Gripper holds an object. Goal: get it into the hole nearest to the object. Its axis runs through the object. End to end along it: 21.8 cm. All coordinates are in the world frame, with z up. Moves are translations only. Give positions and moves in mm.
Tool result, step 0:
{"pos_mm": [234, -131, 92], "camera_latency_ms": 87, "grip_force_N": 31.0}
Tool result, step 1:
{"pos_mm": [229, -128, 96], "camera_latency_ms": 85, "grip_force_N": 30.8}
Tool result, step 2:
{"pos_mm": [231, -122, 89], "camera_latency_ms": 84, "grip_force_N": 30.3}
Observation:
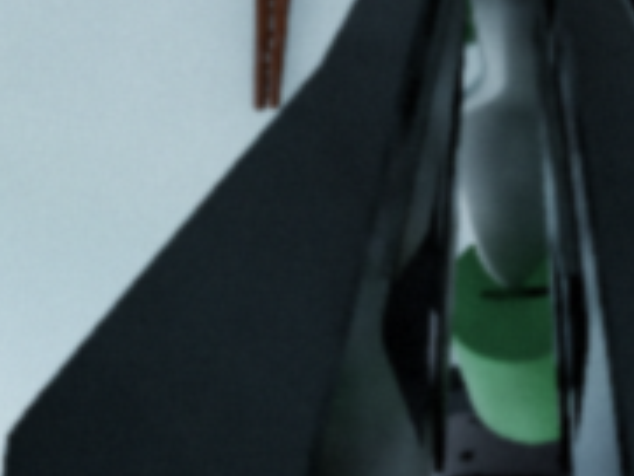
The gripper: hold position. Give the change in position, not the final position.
[0, 0, 0]

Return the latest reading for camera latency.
84 ms

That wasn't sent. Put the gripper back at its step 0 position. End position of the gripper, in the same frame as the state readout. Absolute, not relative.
[234, -131, 92]
